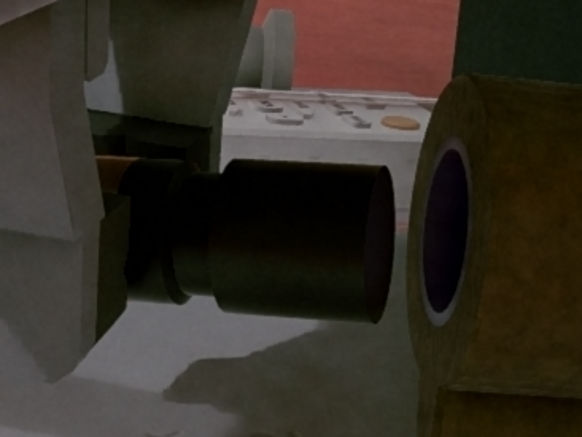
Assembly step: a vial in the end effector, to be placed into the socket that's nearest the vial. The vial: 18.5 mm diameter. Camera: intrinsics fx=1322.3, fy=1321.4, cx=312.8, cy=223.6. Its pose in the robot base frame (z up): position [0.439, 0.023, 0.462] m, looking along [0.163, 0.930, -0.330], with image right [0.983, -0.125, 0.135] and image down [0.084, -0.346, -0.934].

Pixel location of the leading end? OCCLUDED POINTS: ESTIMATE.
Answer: (380, 244)
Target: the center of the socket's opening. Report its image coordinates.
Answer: (444, 230)
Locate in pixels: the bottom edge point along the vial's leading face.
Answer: (375, 324)
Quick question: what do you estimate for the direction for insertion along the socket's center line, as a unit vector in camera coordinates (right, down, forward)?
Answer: [0.98, 0.08, 0.16]
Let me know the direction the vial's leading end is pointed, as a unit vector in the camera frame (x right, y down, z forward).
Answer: [0.97, 0.06, -0.24]
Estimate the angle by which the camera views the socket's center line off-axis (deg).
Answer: 75
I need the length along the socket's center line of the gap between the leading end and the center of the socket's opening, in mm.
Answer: 7.6
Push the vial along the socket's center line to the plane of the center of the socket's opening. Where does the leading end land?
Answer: (443, 250)
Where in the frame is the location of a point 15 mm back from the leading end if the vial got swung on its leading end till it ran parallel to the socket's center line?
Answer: (253, 234)
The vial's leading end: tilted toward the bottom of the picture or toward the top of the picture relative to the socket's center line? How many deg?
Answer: 1° up
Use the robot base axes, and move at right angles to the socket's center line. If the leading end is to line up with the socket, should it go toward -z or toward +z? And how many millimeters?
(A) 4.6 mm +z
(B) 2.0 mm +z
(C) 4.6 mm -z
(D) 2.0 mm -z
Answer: B
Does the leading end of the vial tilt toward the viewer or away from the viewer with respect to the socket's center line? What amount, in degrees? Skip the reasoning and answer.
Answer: 23° toward
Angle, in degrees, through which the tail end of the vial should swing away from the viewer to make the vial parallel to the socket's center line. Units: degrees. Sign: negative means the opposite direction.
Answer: -23
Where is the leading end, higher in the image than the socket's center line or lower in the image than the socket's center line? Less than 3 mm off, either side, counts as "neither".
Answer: neither
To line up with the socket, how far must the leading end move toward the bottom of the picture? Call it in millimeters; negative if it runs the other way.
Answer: -2.2
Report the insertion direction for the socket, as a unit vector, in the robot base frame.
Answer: [1.00, 0.00, 0.00]
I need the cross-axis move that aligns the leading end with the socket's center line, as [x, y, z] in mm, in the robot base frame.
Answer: [0.0, 1.1, 2.0]
